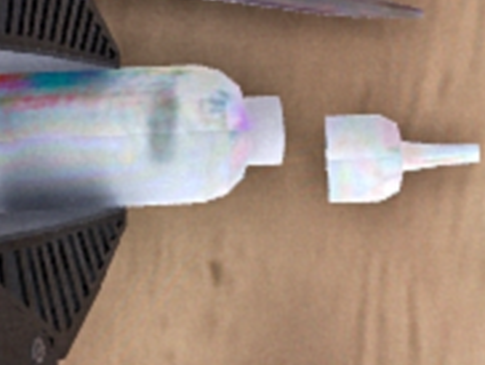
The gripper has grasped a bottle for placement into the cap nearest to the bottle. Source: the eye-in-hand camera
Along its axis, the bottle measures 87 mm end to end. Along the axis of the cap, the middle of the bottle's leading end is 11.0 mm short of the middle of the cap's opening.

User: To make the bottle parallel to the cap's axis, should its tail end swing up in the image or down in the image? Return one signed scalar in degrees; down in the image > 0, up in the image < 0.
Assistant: -1
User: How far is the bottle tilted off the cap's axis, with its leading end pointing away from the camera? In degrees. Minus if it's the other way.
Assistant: 10
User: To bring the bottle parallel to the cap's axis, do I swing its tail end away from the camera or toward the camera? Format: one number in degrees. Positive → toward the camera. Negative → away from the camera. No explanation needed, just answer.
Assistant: -10
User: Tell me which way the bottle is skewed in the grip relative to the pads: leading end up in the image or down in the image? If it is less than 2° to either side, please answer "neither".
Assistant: neither
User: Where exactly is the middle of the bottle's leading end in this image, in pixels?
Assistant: (278, 130)
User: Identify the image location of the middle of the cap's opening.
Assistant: (327, 159)
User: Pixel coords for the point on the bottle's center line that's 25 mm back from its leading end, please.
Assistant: (169, 135)
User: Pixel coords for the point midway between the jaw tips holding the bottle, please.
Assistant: (67, 140)
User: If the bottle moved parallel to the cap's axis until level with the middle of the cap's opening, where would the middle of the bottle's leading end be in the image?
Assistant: (326, 128)
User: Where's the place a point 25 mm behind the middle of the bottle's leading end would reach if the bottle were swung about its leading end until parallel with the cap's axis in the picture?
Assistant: (170, 134)
